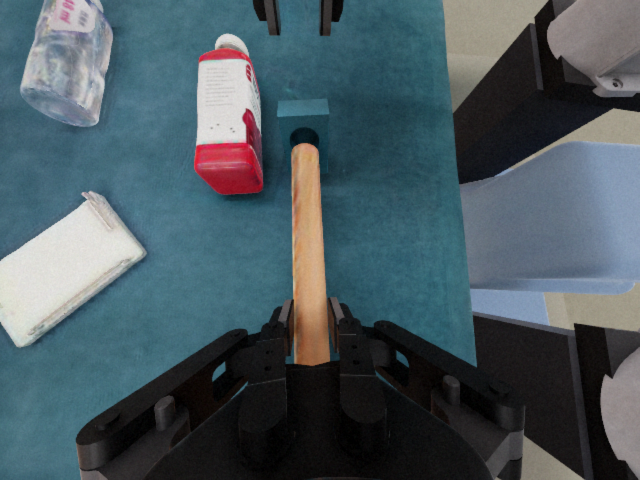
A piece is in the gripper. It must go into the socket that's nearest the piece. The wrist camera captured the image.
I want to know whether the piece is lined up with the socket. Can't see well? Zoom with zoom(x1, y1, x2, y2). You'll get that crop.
zoom(210, 70, 380, 240)
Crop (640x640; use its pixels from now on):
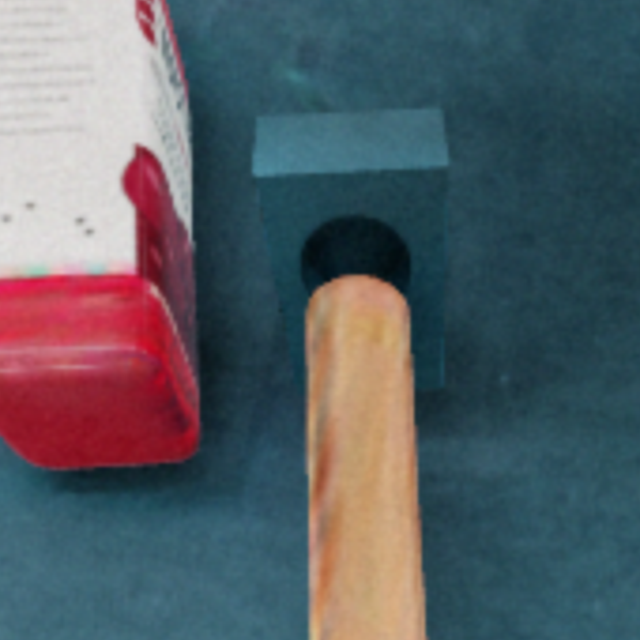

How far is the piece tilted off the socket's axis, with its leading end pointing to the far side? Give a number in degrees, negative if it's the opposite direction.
-11.6

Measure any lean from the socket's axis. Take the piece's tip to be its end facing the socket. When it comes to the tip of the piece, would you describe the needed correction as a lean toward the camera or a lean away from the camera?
Away

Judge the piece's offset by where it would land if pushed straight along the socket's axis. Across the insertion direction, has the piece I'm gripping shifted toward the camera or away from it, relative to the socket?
It has shifted away from the camera.
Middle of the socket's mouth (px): [355, 269]
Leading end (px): [357, 309]
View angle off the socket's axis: 36.3°
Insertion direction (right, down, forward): [-0.06, -0.89, 0.45]
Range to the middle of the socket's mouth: 21.9 cm
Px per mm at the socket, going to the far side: 3.4
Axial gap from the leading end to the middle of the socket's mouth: 13.4 mm
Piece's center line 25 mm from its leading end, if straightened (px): [360, 380]
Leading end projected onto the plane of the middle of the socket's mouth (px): [356, 275]
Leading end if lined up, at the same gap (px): [357, 304]
